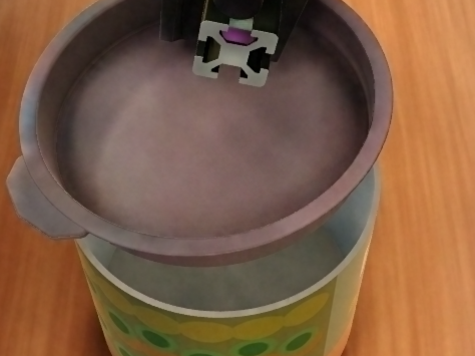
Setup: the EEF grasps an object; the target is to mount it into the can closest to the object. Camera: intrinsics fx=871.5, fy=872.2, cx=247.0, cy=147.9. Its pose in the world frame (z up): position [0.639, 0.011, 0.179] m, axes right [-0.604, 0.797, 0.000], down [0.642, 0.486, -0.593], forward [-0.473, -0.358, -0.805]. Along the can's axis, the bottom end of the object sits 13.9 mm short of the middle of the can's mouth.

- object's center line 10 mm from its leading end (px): (204, 92)
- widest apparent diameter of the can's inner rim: 305 px
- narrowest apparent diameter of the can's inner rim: 252 px
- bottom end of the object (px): (211, 127)
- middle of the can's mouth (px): (222, 172)
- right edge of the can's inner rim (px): (374, 165)
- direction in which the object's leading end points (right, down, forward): [0.08, 0.59, 0.80]
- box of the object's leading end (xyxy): [53, 13, 371, 267]
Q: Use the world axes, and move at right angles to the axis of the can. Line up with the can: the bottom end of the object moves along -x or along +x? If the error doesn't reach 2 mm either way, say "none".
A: none
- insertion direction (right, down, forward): [0.00, 0.59, 0.81]
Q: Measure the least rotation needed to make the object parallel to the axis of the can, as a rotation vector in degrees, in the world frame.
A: [-3, -3, 0]
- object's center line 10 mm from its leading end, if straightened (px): (209, 92)
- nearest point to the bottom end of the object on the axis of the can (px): (220, 130)
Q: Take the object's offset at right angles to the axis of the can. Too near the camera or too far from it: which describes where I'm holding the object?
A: Too far from it.
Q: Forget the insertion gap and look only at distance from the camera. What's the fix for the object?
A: Move it toward the camera.
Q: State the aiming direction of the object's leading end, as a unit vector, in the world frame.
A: [-0.05, 0.06, -1.00]
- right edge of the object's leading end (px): (370, 112)
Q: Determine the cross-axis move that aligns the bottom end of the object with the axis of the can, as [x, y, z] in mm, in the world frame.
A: [-0.5, 1.9, 0.0]
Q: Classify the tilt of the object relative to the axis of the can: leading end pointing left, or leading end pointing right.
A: right
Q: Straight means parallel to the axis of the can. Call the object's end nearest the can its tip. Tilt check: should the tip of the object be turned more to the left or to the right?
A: left
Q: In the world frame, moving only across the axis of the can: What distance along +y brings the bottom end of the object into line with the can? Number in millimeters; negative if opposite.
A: 1.9
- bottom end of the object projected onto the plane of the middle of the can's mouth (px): (213, 169)
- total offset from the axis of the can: 1.9 mm
